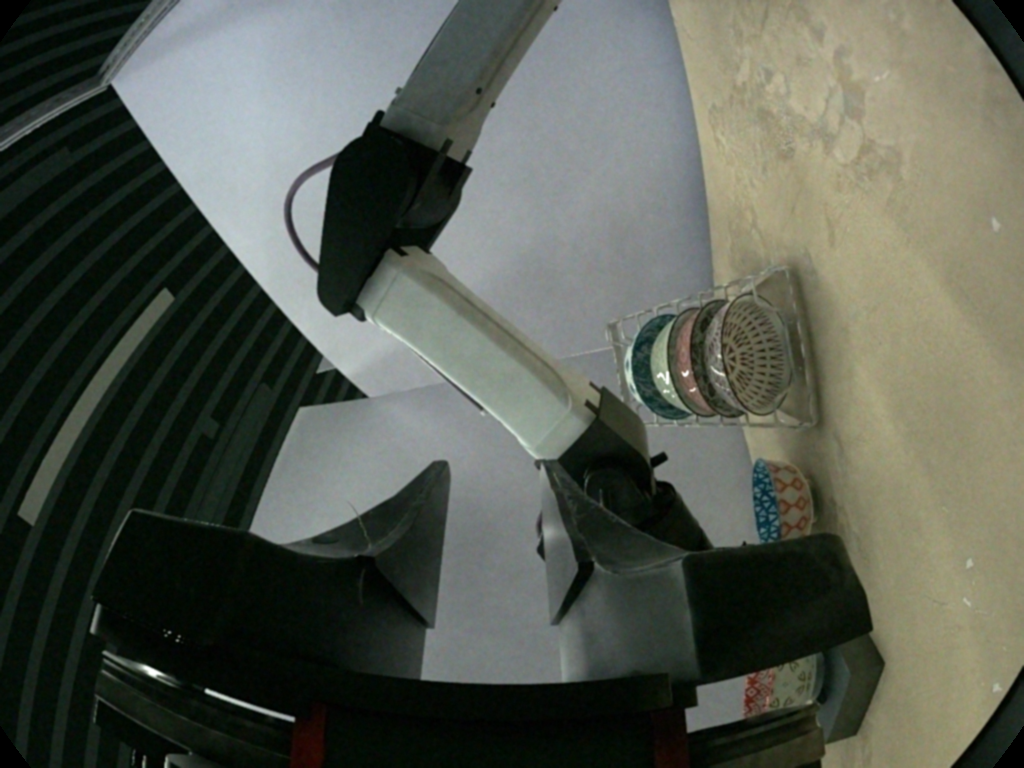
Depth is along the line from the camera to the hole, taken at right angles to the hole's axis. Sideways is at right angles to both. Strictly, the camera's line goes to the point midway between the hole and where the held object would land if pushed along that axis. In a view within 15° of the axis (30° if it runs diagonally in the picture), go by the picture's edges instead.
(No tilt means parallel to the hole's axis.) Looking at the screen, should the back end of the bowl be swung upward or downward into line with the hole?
downward
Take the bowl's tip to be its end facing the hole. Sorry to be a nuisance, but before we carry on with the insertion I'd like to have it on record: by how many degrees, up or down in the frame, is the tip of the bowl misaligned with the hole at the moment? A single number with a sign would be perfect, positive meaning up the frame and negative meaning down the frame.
-11°
